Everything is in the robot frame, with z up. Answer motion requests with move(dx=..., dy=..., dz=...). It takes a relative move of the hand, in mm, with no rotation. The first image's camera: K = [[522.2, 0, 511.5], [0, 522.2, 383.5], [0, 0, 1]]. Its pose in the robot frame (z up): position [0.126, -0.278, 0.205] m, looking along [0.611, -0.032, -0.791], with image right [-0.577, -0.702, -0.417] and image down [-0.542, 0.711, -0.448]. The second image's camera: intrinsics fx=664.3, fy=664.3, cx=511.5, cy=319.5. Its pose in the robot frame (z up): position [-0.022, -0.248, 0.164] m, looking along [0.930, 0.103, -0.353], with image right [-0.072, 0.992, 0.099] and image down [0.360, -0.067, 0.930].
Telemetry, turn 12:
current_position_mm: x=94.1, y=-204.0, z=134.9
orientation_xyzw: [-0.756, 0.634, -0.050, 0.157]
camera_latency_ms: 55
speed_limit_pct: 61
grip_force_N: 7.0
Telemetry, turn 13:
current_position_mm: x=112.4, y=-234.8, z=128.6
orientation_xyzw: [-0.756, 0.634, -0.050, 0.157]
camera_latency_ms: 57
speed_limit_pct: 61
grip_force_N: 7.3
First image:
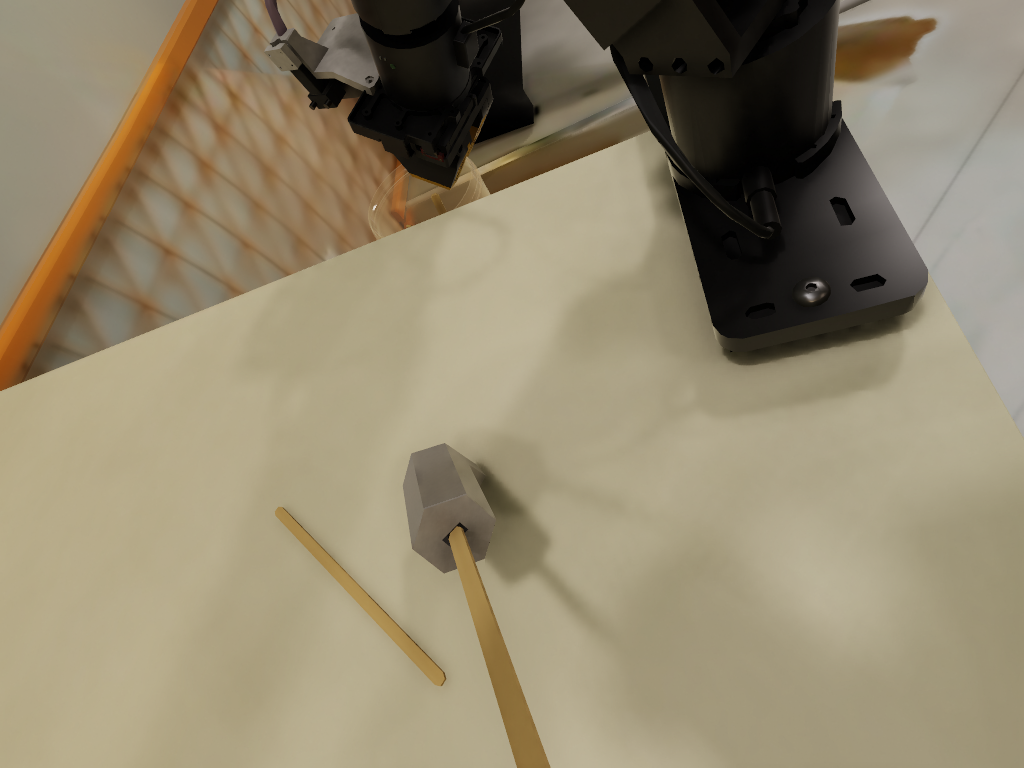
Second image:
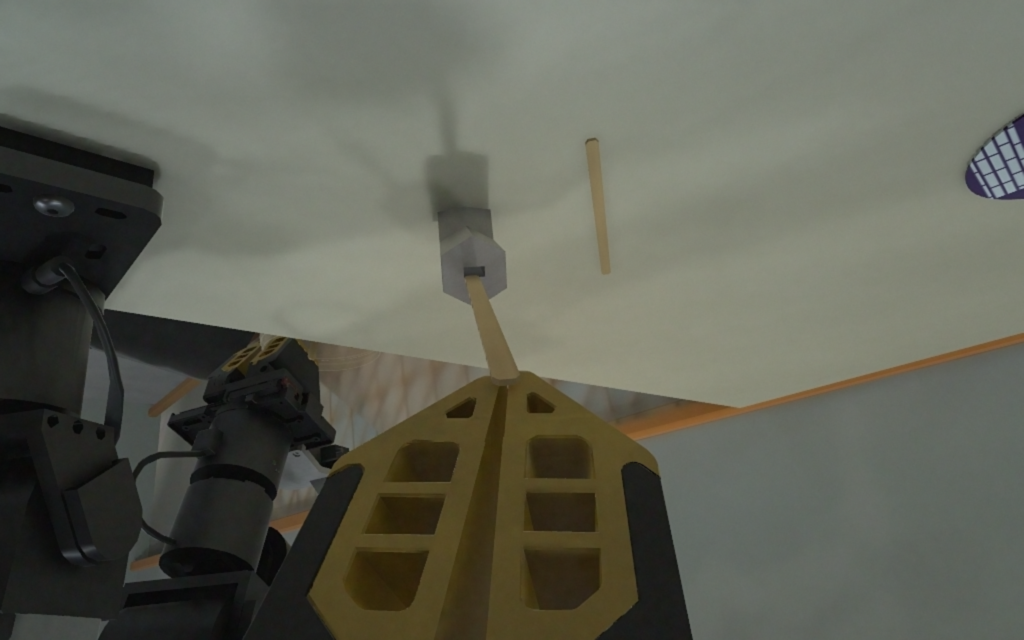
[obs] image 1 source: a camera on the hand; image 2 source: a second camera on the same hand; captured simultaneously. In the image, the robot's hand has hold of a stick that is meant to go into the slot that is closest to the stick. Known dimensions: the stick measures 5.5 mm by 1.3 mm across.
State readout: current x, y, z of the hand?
x=112.4, y=-234.8, z=128.6
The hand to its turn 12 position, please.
move(dx=-18.3, dy=30.8, dz=6.3)
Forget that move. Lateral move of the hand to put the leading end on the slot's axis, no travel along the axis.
move(dx=-1.0, dy=1.3, dz=-1.5)
